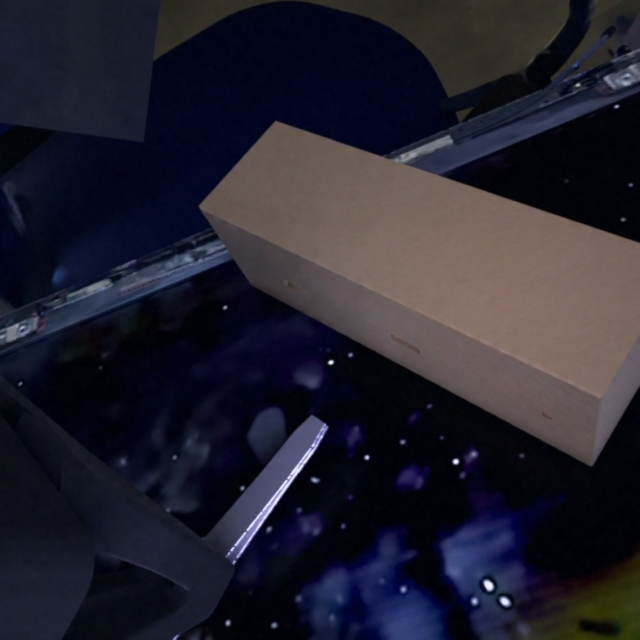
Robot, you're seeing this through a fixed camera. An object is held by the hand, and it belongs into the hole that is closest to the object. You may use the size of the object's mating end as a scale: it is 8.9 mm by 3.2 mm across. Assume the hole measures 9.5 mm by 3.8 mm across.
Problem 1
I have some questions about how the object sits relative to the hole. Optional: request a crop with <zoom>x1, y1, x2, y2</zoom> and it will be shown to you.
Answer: <zoom>220, 280, 470, 530</zoom>
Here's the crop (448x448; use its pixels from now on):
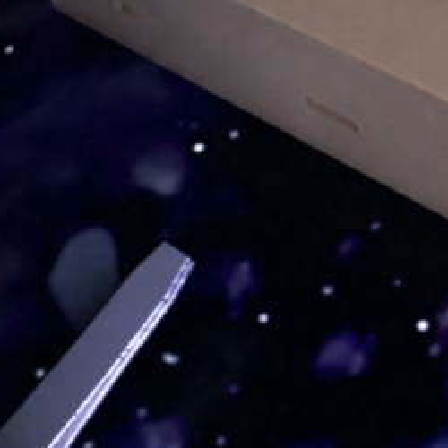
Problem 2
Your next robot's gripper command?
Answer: Swing the object's back end 4 deg nearer to the camera, pivoting on its leading end. Twist it 10 deg clockwise, as seen from its back end. Move the object 6 mm to the right and 5 mm nearer to the camera. Then slide it straight in.
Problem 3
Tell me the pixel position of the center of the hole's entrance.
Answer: (332, 114)
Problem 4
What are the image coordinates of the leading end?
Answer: (179, 252)
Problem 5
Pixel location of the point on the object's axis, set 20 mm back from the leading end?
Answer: (96, 360)
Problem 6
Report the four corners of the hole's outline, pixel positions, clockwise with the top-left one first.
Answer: (304, 95), (355, 122), (360, 134), (309, 107)
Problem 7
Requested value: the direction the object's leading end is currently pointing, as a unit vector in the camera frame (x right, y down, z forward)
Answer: [0.61, -0.77, 0.20]
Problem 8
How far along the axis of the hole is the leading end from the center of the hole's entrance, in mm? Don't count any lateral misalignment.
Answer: 30 mm
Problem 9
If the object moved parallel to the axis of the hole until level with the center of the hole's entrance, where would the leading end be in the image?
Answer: (292, 99)
